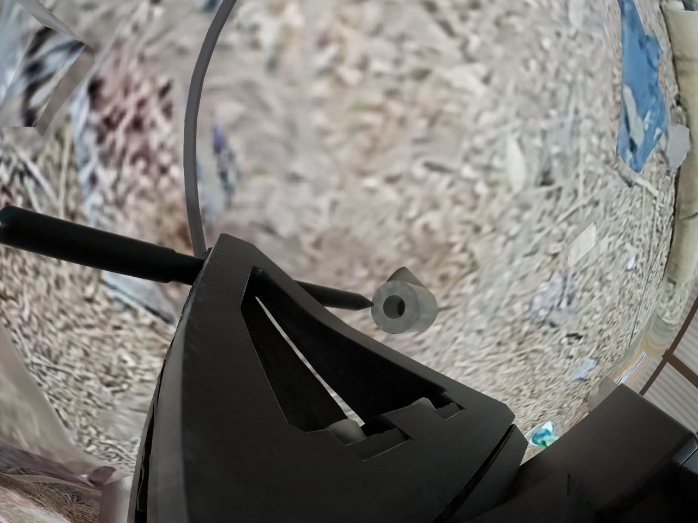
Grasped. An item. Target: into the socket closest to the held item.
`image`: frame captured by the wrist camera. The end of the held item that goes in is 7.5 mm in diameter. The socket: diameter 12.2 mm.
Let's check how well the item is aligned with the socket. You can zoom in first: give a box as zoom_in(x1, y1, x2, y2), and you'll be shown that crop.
zoom_in(310, 260, 420, 370)
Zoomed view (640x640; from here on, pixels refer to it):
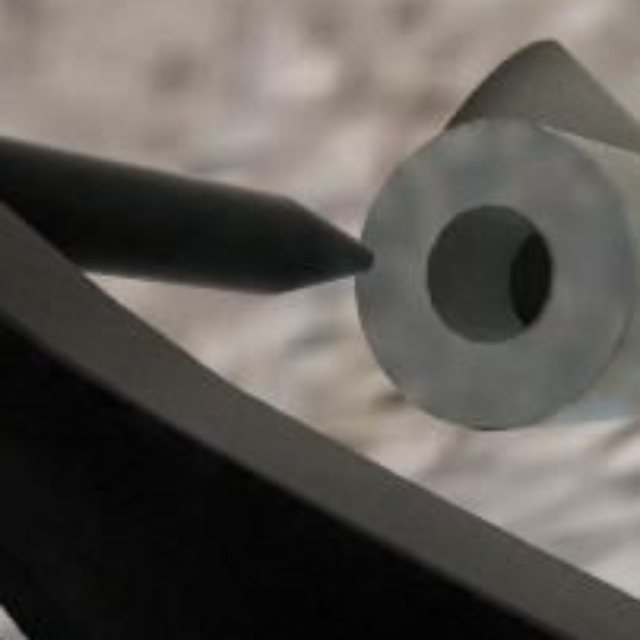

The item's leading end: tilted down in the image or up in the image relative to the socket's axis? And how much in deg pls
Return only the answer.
Down, 2°

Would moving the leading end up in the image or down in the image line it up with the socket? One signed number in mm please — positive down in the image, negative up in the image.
+0.1

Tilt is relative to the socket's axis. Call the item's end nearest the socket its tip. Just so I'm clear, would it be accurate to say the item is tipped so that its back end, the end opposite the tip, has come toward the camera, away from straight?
No

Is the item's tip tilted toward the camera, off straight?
Yes.
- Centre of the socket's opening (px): [488, 274]
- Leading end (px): [375, 261]
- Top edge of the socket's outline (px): [496, 204]
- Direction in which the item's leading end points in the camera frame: [0.61, 0.20, 0.76]
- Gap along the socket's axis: 20.6 mm
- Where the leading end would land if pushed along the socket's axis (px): [488, 273]
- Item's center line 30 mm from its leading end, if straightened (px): [146, 235]
